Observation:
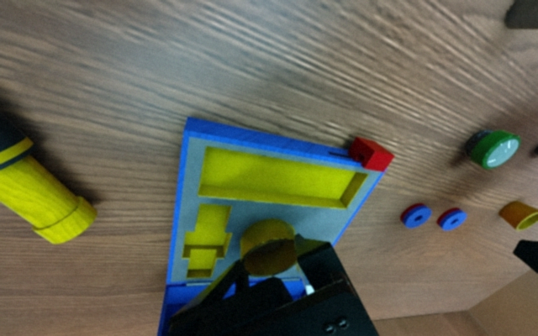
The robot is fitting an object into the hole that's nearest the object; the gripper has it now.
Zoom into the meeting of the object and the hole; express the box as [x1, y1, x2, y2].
[190, 170, 320, 300]
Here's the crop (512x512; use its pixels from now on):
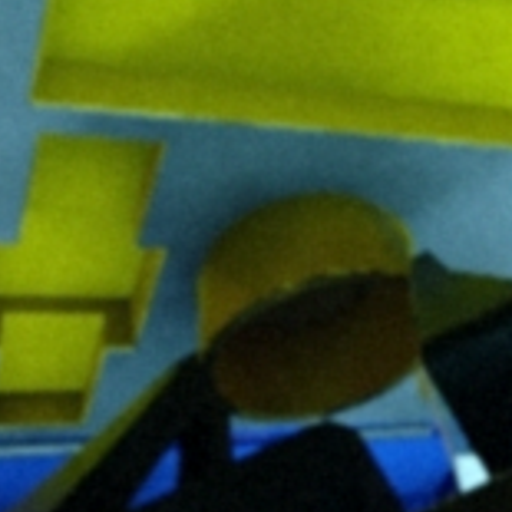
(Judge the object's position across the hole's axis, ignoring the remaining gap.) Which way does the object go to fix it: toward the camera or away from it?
Away from the camera, 12.6 mm.
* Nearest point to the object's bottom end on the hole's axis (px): [310, 287]
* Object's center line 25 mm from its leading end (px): [323, 348]
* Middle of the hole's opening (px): [308, 278]
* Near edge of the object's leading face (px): [283, 195]
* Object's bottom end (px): [299, 259]
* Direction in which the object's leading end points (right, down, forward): [-0.22, -0.56, 0.80]
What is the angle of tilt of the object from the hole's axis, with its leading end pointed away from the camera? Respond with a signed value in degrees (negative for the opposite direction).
-1
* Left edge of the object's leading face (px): [203, 287]
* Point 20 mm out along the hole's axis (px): [325, 345]
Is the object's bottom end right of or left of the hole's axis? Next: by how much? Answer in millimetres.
Left, 0.9 mm
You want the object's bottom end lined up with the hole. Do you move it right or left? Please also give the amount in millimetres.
Right, 0.9 mm
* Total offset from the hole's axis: 12.6 mm
